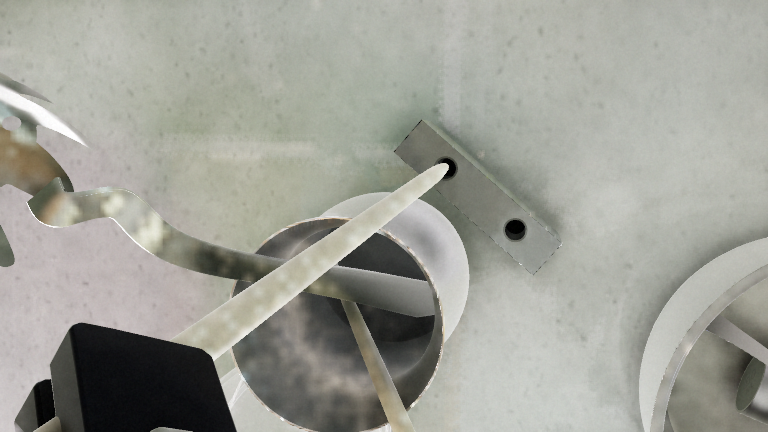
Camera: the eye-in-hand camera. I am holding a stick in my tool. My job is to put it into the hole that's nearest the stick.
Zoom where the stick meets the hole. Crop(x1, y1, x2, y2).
crop(410, 120, 510, 220)
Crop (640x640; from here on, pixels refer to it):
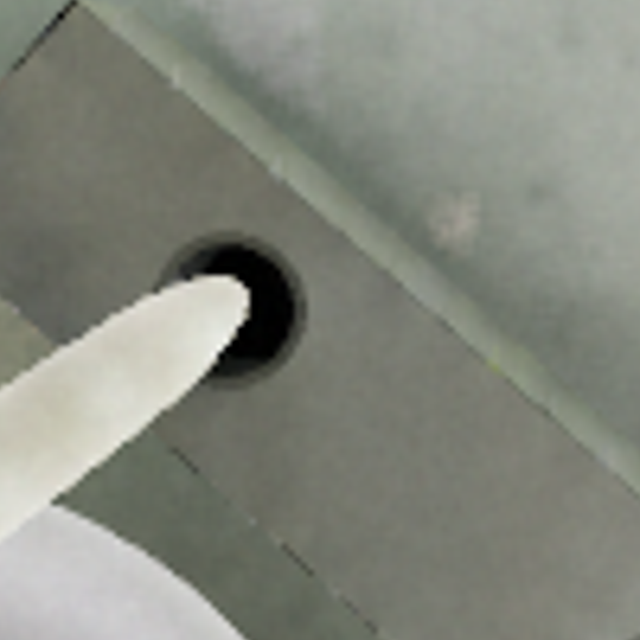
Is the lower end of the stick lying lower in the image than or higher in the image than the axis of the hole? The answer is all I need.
Higher
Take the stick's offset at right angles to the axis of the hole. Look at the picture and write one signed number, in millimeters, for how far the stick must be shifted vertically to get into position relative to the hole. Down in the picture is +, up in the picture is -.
+4 mm
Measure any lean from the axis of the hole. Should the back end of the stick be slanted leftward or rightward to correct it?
It should be slanted rightward.
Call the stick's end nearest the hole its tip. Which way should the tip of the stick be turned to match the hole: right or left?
Left
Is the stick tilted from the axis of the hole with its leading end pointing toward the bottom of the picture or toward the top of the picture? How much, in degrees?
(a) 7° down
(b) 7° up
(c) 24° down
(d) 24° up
b
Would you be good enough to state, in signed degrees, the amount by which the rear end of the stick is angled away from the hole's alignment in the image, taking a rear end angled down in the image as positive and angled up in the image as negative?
+7°
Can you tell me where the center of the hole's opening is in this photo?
[228, 310]
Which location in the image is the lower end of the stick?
[227, 298]
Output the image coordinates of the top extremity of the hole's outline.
[228, 244]
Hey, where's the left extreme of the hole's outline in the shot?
[161, 310]
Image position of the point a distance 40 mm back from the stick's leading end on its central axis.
[49, 427]
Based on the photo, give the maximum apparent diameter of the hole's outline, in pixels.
133 px
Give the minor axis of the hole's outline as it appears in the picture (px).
130 px
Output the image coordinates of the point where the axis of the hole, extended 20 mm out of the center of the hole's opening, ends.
[205, 319]
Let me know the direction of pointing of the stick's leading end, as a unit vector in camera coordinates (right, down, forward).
[0.28, -0.21, 0.94]
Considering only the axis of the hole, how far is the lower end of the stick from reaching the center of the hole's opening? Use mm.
Can't tell exactly when looking along the axis: roughly 99 to 143 mm. A side view would help.
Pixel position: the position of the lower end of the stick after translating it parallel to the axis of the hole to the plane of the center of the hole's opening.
[349, 255]
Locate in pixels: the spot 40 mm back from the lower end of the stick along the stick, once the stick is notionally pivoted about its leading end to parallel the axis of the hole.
[160, 321]
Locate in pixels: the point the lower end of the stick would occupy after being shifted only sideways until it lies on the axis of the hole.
[65, 371]
